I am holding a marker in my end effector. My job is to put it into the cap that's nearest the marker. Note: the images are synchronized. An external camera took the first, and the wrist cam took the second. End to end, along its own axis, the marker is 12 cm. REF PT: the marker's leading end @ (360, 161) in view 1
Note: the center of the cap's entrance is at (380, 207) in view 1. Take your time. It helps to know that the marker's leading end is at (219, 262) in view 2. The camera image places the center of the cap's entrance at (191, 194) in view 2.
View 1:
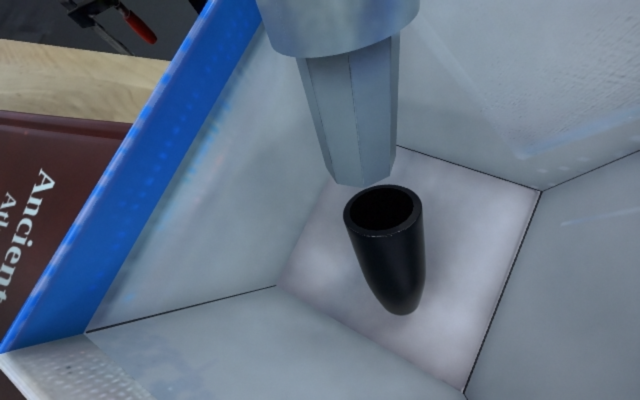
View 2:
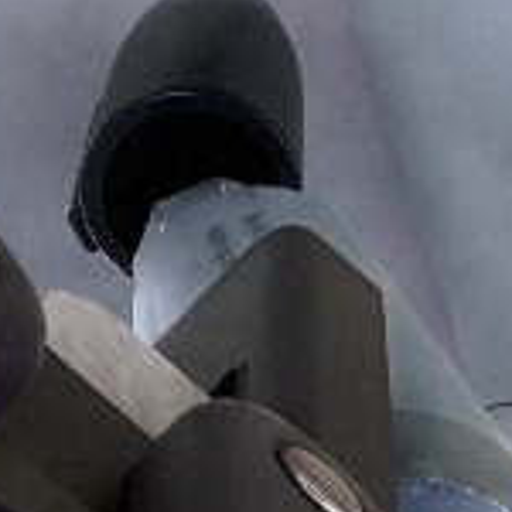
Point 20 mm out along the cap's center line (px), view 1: (366, 145)
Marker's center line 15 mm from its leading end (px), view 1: (352, 105)
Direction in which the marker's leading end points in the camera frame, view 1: [0.22, 0.59, 0.78]
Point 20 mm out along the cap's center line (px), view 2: (178, 277)
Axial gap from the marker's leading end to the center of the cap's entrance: 18 mm
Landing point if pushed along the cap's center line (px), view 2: (228, 190)
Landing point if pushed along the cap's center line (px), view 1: (373, 215)

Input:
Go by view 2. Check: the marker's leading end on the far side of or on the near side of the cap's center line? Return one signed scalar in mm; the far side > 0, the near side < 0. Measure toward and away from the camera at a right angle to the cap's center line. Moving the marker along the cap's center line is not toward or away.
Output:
-1

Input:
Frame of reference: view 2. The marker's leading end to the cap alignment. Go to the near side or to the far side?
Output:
Far side

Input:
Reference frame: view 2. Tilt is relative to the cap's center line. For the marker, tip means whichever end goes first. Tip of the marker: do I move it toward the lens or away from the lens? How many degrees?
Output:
Toward the lens, 15°

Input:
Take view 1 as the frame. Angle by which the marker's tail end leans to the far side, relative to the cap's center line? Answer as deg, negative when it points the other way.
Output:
-15

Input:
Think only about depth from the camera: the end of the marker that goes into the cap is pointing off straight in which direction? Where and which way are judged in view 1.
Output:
Away from the camera
